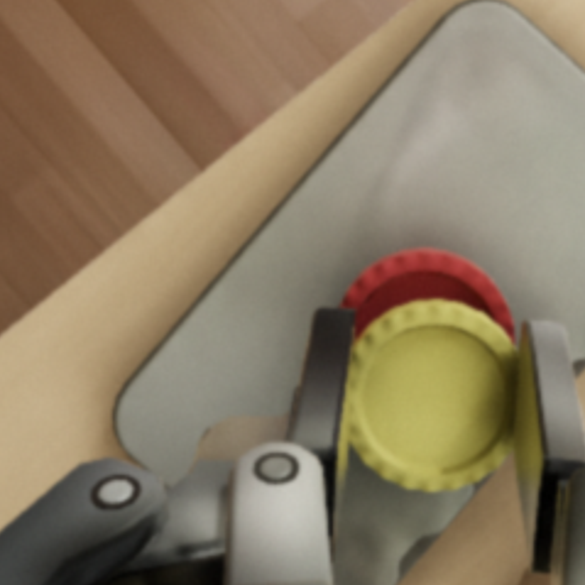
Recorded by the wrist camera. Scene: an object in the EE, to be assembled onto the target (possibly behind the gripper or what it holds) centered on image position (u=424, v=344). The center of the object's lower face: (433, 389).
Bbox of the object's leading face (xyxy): [341, 298, 525, 478]
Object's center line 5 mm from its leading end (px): (434, 398)
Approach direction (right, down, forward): [-0.03, -0.06, 1.00]
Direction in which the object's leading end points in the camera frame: [-0.02, -0.07, 1.00]
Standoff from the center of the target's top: 0.3 mm
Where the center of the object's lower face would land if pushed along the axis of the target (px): (433, 388)
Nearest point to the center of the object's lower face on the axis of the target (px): (424, 345)

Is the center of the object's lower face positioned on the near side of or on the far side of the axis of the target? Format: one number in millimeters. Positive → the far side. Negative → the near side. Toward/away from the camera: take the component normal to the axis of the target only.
7.9

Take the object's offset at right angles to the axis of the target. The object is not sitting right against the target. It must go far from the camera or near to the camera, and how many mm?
Near to the camera, by 7.9 mm.

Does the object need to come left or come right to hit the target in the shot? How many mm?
Left, 0.8 mm

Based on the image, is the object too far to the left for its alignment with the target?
No
